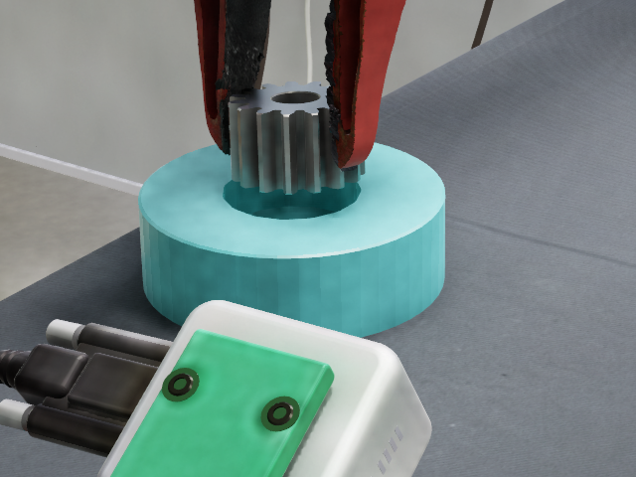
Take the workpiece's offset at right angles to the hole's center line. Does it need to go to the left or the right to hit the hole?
left
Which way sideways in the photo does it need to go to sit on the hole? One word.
left
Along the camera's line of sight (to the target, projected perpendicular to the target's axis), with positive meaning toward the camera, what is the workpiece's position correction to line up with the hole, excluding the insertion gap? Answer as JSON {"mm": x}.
{"mm": -2}
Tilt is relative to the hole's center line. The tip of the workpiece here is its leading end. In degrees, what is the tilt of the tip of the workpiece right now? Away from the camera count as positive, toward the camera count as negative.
-7°
